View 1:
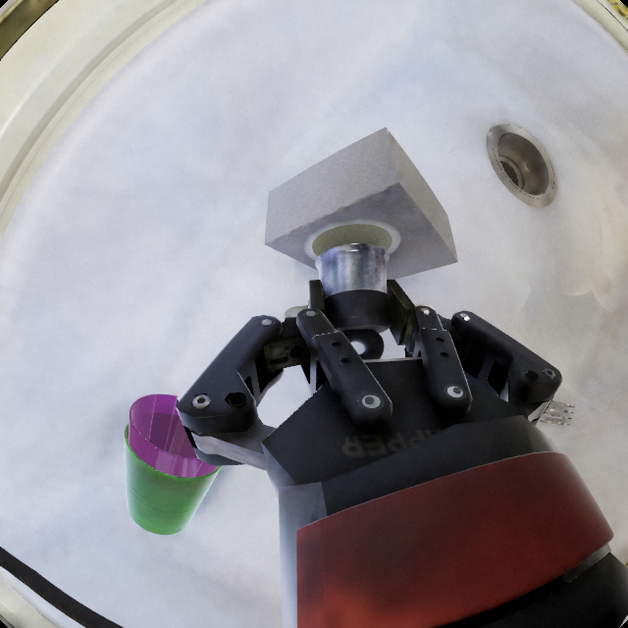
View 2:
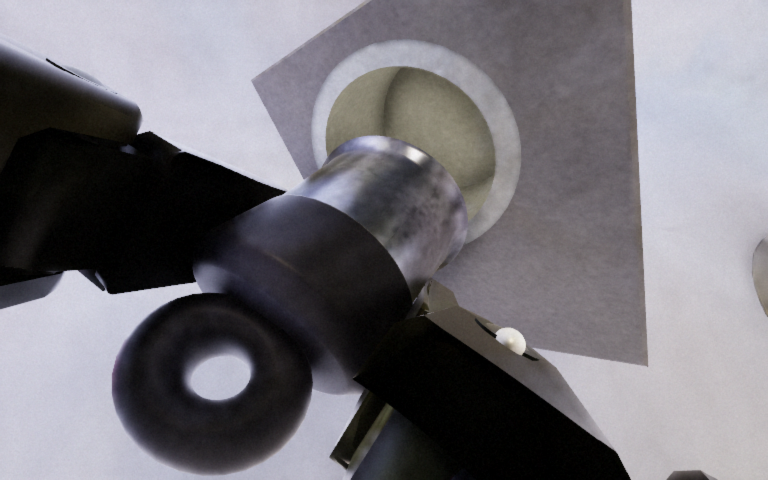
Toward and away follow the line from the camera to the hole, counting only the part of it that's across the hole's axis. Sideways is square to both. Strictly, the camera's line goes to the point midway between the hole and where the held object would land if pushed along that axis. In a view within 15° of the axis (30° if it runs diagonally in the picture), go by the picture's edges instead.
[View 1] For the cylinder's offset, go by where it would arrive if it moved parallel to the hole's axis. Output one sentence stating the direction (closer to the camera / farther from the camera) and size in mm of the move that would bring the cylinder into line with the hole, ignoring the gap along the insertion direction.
Move it 12.8 mm closer to the camera.

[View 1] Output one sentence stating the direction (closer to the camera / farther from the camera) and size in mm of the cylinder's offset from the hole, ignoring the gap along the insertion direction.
The cylinder is 12.8 mm farther from the camera.
